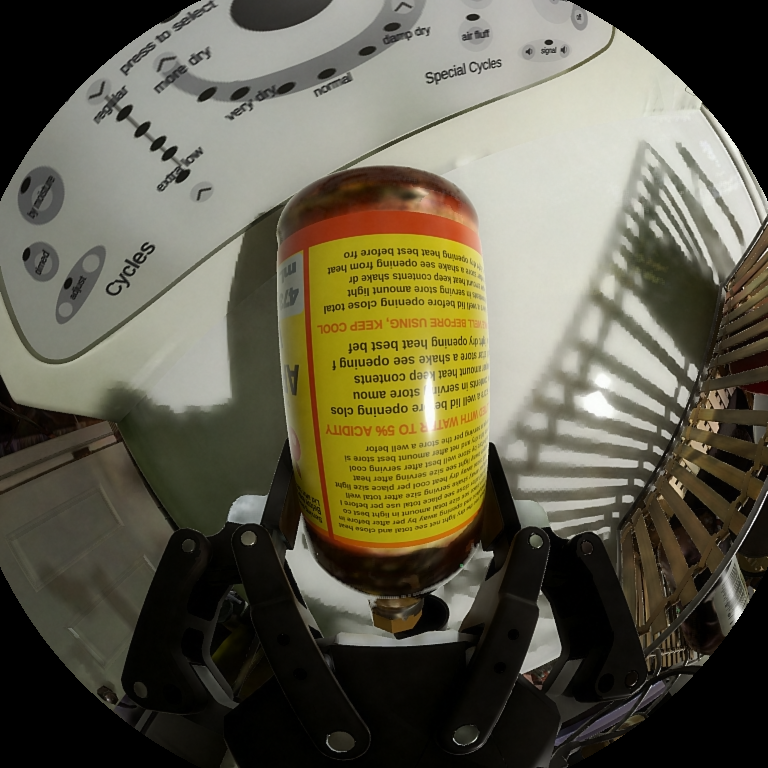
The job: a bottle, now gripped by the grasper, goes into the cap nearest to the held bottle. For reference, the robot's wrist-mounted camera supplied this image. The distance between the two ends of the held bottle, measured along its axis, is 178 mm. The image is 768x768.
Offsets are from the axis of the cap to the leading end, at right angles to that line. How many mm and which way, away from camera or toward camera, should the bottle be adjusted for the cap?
5 mm away from the camera.
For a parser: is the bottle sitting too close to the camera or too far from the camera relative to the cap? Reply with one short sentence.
It is too close to the camera.
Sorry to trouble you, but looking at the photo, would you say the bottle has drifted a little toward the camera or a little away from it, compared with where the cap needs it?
toward
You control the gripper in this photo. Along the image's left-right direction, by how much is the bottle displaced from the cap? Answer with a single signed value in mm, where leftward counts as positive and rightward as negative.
+13 mm
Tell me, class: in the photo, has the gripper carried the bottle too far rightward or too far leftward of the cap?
It has carried it too far leftward.
